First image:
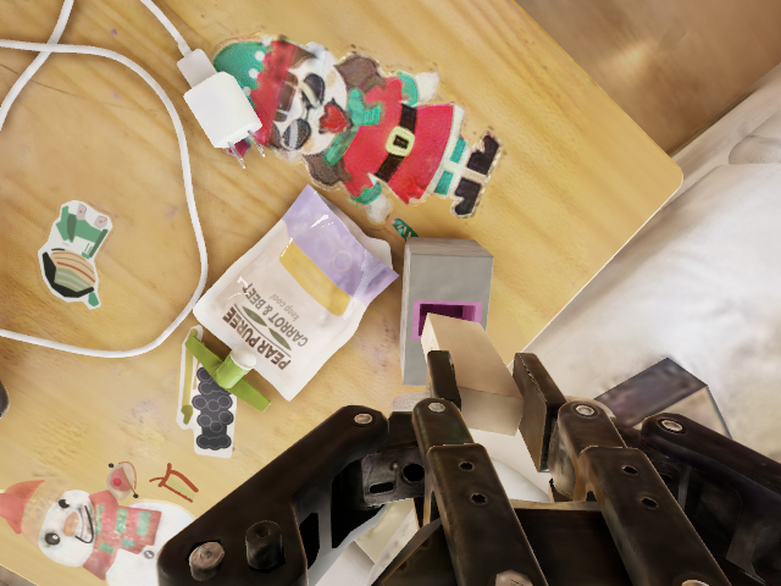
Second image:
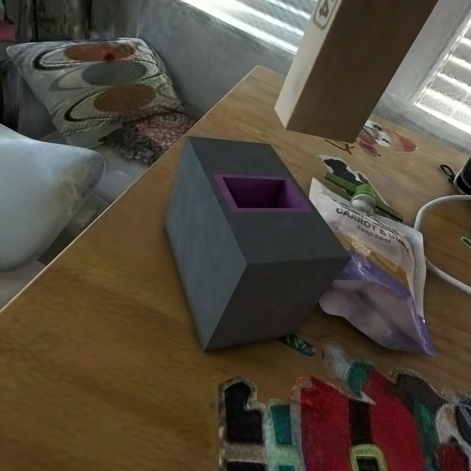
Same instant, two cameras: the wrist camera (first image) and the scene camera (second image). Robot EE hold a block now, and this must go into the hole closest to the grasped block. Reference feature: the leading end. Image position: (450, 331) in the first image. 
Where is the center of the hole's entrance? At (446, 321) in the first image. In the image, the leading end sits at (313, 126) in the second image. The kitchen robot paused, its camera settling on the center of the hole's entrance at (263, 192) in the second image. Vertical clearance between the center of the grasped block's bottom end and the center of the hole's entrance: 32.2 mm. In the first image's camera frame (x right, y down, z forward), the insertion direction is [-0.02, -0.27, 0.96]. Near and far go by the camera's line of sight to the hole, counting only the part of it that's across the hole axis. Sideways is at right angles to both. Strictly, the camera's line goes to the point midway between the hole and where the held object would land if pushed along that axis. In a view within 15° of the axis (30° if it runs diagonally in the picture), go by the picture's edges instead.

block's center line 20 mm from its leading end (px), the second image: (344, 63)
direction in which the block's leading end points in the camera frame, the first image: [-0.02, -0.26, 0.96]
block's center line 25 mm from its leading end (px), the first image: (458, 352)

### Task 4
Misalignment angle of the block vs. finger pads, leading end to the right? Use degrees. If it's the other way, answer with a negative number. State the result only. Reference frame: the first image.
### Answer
-2
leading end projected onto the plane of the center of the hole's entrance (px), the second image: (275, 202)

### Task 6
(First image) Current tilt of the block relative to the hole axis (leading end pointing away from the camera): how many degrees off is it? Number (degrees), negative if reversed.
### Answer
0
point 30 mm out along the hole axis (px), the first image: (455, 341)

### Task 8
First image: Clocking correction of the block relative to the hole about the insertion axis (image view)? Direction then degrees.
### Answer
CCW 10 deg

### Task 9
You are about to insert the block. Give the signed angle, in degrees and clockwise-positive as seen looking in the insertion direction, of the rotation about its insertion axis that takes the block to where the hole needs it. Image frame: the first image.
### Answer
-10°
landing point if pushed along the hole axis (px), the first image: (441, 310)

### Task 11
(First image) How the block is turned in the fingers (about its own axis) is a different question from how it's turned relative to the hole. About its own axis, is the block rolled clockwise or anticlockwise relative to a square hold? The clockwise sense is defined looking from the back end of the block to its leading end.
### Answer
clockwise
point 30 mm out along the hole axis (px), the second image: (294, 122)
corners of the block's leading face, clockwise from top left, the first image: (427, 312), (480, 322), (472, 350), (420, 340)

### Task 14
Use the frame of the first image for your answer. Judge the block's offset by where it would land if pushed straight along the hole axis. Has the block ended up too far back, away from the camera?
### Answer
No

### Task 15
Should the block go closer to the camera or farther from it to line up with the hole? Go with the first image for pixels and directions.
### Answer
Farther
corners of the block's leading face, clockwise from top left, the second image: (273, 108), (337, 123), (353, 144), (285, 130)

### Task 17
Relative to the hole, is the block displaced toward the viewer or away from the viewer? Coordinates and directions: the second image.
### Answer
Toward the viewer

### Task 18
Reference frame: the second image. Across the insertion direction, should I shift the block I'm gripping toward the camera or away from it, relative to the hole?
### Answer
I should shift it away from the camera.
